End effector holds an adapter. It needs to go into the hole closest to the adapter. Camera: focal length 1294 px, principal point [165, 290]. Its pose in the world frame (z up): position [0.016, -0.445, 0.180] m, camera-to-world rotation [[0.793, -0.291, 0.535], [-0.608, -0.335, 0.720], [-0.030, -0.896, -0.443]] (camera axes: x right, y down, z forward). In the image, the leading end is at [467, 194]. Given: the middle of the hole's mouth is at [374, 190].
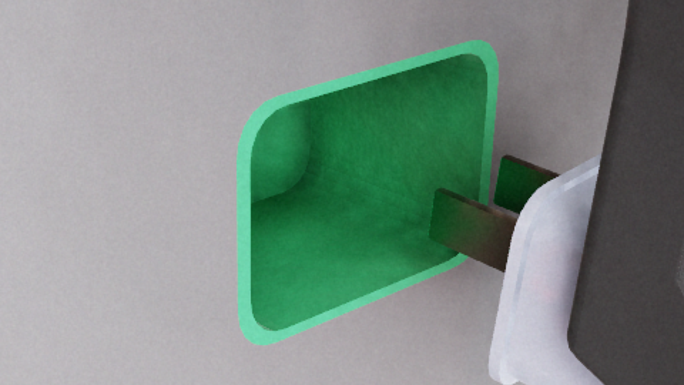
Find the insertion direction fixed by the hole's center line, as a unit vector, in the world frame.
[0.00, 1.00, 0.00]
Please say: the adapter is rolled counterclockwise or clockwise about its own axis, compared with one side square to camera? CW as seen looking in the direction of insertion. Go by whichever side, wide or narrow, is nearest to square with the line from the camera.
Counterclockwise
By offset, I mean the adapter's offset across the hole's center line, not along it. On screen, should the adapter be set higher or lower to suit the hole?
lower
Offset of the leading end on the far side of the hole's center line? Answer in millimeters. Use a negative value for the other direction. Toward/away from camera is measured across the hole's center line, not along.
10.7
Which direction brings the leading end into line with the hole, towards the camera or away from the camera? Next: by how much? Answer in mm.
10.7 mm towards
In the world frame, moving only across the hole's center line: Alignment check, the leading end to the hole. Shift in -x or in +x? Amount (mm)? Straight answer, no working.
10.9 mm -x
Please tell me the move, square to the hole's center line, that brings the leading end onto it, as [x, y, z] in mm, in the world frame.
[-10.9, 0.0, 2.3]
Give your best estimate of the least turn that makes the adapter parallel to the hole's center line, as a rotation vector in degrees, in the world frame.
[-6, 0, -7]
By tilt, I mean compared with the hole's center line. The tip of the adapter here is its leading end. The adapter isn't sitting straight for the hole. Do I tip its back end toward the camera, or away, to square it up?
Toward
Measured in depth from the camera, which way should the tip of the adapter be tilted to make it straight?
Away from the camera
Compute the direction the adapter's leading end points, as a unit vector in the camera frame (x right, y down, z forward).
[-0.69, -0.39, 0.60]
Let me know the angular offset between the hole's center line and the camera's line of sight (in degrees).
50
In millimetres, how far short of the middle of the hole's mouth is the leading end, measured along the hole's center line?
4.2 mm
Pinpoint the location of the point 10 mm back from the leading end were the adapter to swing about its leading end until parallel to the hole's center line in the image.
[538, 220]
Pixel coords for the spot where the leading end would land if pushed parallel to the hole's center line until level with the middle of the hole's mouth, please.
[439, 184]
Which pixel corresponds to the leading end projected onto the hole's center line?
[401, 200]
